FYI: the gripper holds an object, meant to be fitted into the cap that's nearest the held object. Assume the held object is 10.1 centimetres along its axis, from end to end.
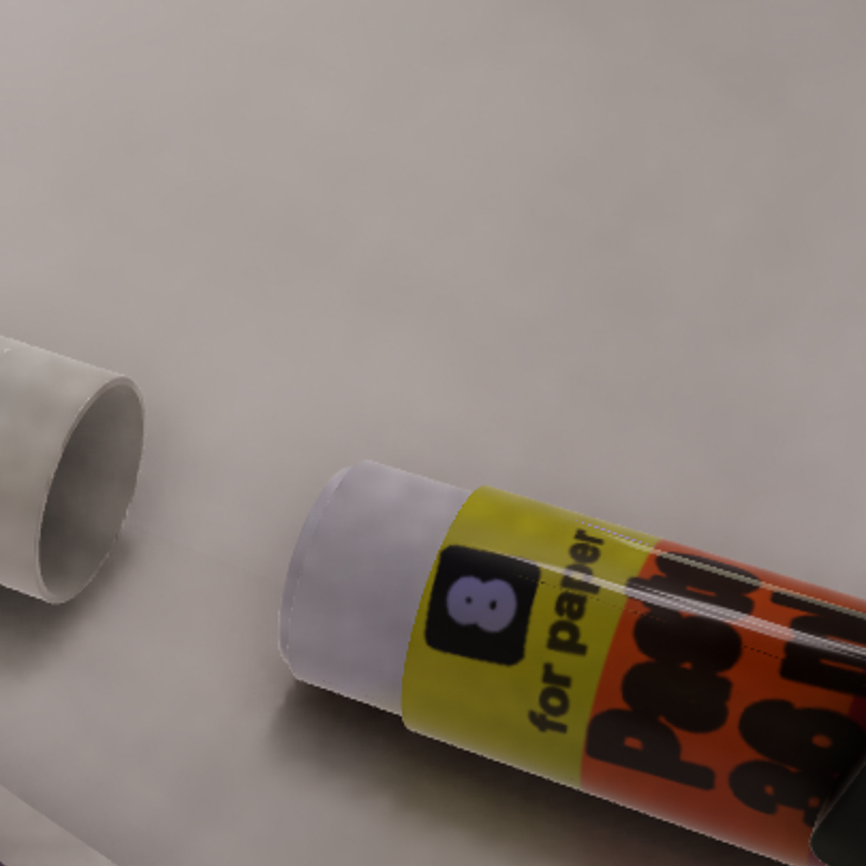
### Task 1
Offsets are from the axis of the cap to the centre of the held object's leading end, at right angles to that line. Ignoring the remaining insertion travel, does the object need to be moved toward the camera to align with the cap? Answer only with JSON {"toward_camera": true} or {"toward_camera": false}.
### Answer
{"toward_camera": true}
